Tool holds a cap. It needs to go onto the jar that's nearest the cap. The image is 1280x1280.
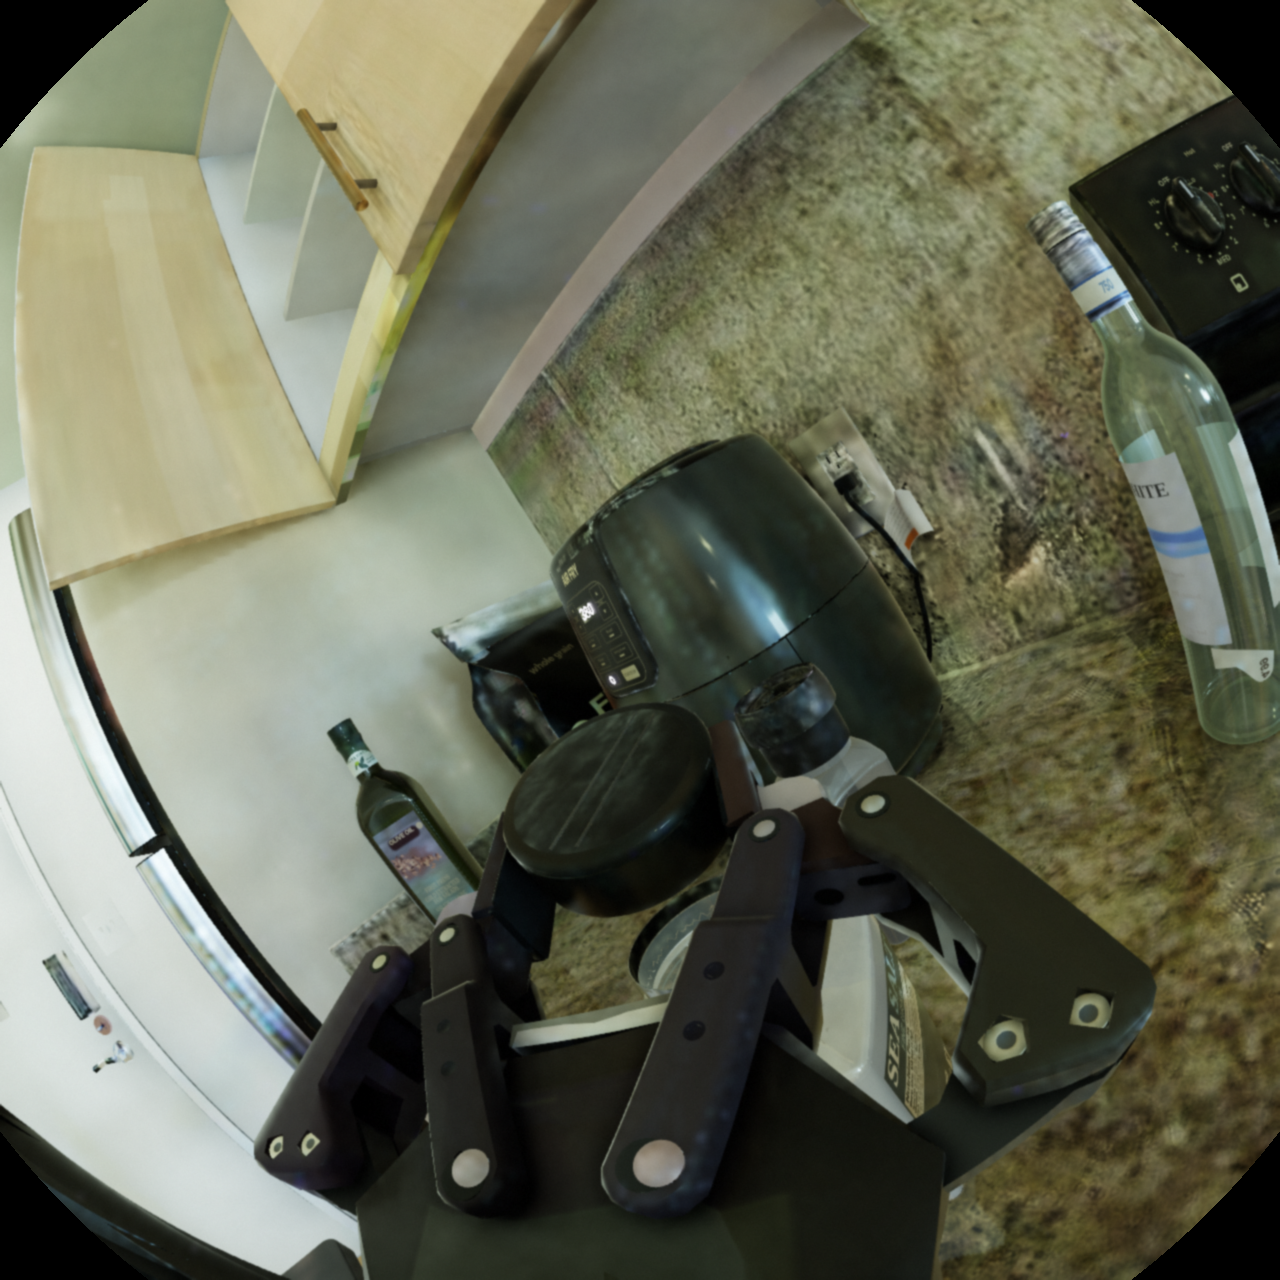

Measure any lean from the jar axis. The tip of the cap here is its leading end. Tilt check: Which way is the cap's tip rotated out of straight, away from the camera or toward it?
The tip is rotated 20° away from the camera.
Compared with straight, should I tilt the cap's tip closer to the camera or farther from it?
Closer to the camera.
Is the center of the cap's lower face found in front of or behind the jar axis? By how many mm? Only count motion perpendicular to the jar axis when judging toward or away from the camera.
3.4 mm in front
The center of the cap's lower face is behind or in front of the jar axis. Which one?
In front
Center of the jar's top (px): (697, 927)
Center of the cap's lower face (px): (634, 827)
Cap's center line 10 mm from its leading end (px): (616, 801)
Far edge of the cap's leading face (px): (599, 778)
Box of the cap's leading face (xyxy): [541, 752, 738, 918]
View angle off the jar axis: 58 degrees
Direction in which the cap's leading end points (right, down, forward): [0.43, 0.81, 0.40]
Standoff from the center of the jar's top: 37.2 mm
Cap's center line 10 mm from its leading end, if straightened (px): (612, 796)
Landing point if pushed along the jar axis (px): (708, 927)
